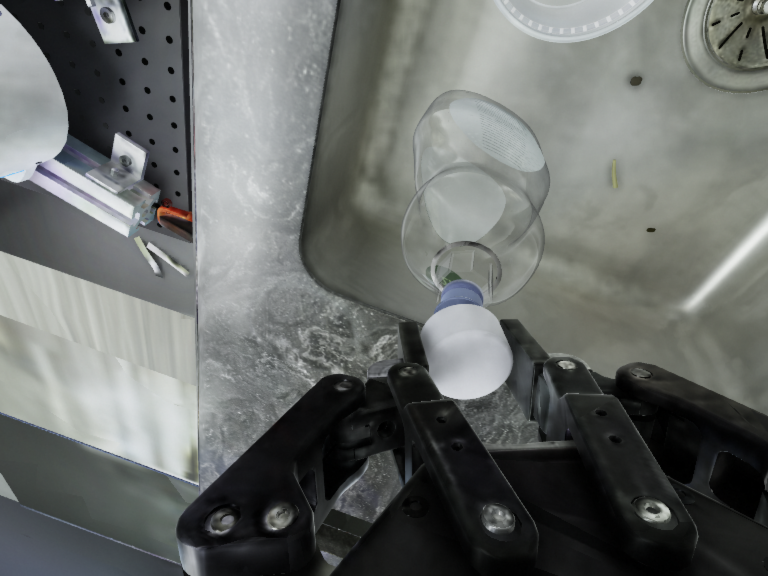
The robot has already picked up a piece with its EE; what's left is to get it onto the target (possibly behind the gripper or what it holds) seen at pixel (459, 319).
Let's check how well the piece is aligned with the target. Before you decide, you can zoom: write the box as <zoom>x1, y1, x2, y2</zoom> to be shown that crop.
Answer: <zoom>410, 270, 530, 390</zoom>
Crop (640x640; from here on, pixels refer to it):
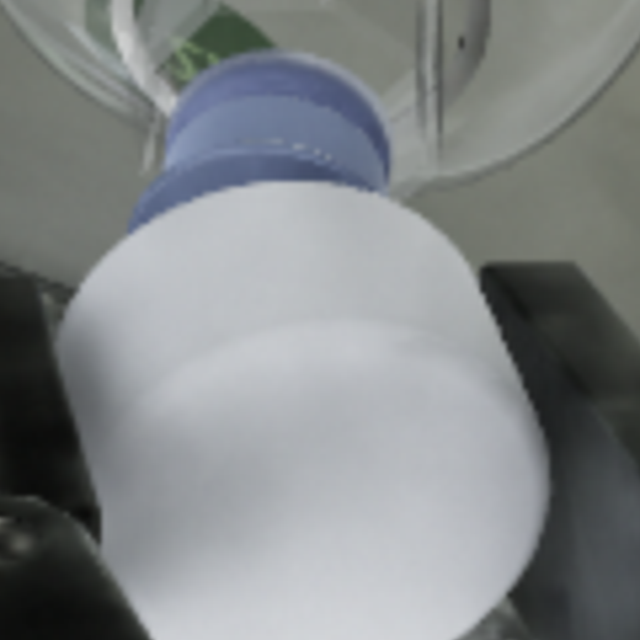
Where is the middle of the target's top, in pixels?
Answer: (264, 262)
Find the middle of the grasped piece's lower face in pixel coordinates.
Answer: (268, 365)
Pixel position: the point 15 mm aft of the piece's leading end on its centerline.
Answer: (311, 499)
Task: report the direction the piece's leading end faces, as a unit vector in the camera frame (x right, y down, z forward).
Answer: [-0.04, -0.50, 0.87]
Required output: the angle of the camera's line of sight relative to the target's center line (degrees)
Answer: 40°
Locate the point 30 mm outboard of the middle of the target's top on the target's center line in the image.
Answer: (225, 563)
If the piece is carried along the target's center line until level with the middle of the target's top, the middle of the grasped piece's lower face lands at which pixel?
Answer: (275, 308)
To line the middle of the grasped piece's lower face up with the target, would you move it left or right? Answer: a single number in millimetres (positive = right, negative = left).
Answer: -1.2
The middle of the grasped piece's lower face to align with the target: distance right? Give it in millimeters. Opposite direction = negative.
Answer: -1.2
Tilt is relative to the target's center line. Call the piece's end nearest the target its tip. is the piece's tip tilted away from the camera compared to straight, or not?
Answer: yes
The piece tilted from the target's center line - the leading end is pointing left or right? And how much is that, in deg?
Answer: left, 15°
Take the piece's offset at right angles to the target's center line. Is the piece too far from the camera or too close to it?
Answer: Too far from the camera, by 4.3 mm.
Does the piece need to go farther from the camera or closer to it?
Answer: Closer to the camera, by 4.3 mm.
